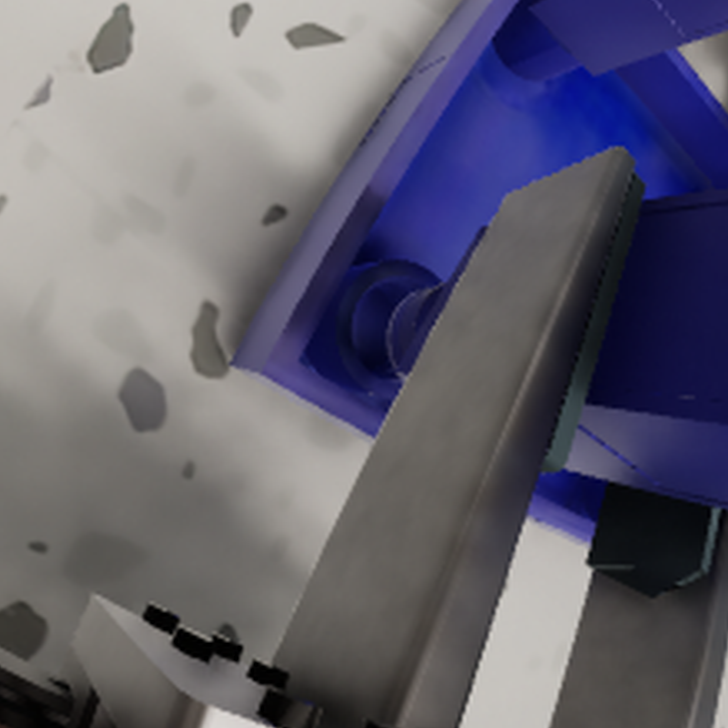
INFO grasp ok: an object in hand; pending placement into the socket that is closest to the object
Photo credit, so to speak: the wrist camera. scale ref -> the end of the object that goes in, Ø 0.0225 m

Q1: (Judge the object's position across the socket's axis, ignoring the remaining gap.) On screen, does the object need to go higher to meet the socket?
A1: Yes
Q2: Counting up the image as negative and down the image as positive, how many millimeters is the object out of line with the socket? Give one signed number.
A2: +1.8 mm
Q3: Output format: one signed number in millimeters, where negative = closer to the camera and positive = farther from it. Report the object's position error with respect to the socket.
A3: -2.6
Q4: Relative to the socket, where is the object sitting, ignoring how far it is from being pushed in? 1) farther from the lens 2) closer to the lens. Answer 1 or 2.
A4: 2
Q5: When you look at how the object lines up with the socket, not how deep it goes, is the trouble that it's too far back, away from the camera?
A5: No
